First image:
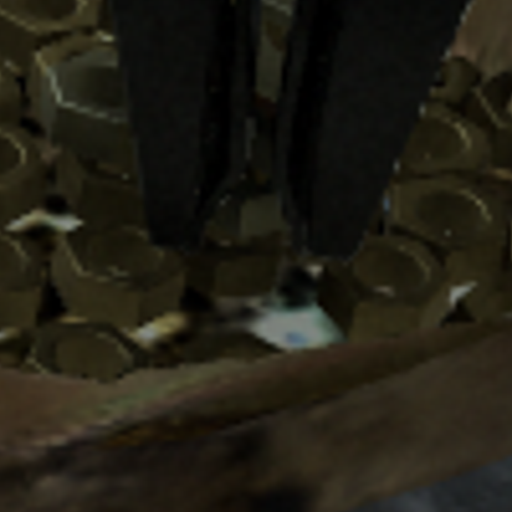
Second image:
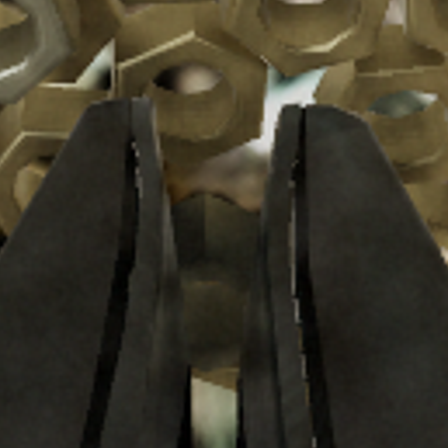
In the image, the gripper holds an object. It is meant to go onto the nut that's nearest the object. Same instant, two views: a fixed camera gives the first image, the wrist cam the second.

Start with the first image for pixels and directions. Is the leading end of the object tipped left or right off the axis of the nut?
Right
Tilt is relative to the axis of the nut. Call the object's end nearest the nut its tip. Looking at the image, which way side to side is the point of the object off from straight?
Right
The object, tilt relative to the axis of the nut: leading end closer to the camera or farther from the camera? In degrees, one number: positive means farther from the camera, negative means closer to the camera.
7
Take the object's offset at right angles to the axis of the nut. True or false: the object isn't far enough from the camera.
True
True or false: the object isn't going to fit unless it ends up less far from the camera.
False
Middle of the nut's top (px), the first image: (229, 220)
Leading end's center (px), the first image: (245, 195)
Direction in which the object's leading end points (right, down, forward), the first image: [-0.06, 0.71, 0.70]
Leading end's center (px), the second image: (205, 250)
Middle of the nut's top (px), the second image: (189, 104)
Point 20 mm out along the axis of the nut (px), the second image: (210, 435)
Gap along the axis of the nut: 0.0055 m
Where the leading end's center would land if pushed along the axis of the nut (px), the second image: (200, 170)
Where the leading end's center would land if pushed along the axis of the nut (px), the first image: (231, 259)
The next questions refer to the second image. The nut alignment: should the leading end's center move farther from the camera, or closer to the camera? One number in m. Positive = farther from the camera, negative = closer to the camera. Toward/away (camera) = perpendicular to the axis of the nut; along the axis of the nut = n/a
-0.0044
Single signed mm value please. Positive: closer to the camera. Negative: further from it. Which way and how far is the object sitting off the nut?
-4.4
